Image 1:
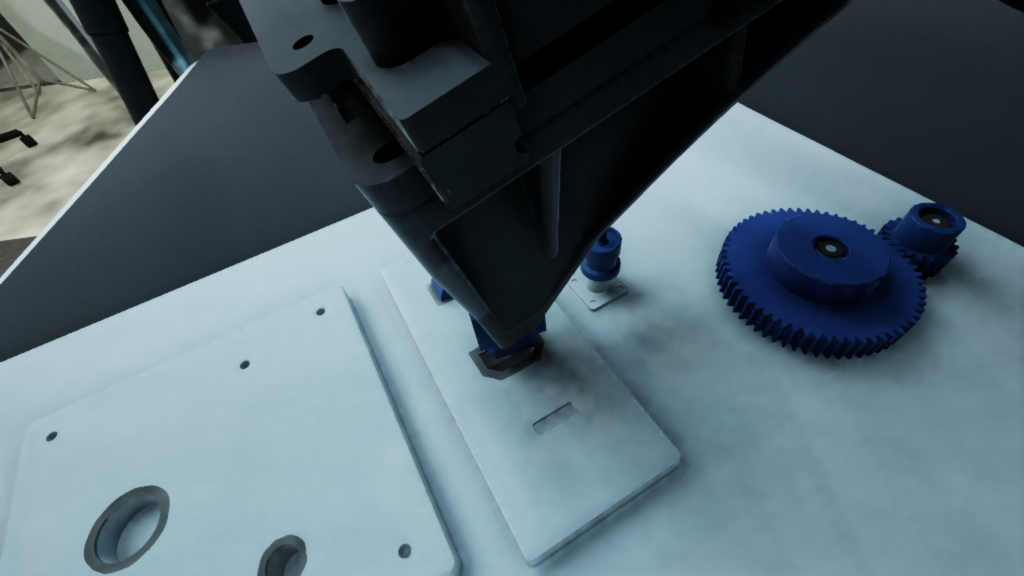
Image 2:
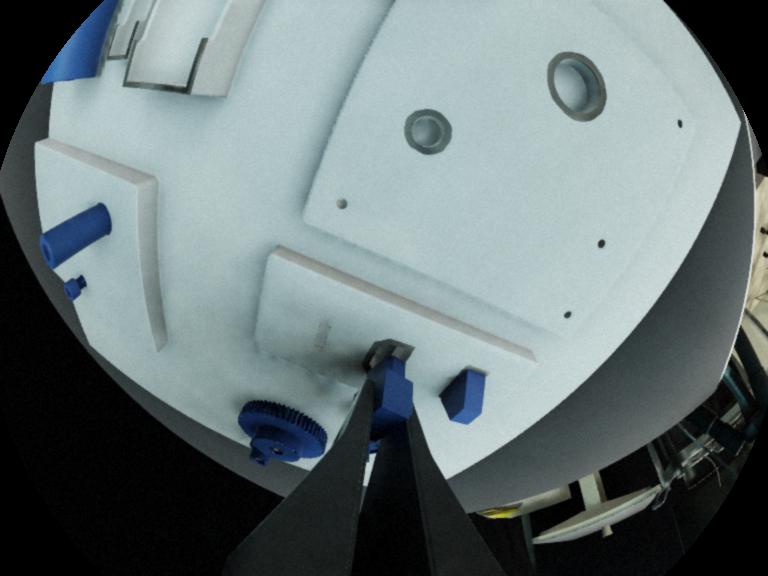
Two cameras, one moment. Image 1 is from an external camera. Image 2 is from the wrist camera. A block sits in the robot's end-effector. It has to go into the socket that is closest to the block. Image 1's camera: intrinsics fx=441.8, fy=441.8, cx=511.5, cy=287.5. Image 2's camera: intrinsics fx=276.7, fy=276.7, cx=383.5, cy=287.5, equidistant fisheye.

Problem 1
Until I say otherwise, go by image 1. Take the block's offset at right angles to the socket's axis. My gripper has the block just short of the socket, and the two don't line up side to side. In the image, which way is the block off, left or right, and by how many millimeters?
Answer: Right, 1.3 mm
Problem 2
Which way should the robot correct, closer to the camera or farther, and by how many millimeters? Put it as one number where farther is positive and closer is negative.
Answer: -1.4 mm
